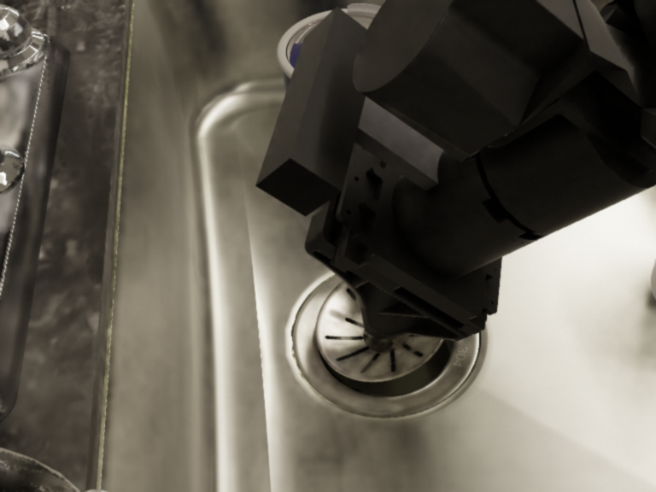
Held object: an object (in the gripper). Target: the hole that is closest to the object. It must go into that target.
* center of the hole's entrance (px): [384, 332]
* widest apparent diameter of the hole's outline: 194 px
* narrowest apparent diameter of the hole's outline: 160 px
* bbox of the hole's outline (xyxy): [289, 259, 483, 419]
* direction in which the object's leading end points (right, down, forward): [0.30, 0.62, 0.73]
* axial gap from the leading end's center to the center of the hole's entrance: 5.4 mm
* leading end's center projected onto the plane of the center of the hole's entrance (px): [387, 338]
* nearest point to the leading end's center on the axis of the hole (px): [384, 327]

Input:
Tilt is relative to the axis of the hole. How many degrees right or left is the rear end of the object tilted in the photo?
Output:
13° left.

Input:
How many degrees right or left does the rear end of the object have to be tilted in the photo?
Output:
13° right.

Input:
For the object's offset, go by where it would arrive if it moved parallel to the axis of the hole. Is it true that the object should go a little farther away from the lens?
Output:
Yes

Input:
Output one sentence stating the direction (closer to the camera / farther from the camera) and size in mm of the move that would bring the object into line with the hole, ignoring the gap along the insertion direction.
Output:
Move it 4.4 mm farther from the camera.

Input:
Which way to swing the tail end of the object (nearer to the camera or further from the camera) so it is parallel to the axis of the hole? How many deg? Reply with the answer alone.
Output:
2° further
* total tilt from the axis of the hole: 13°
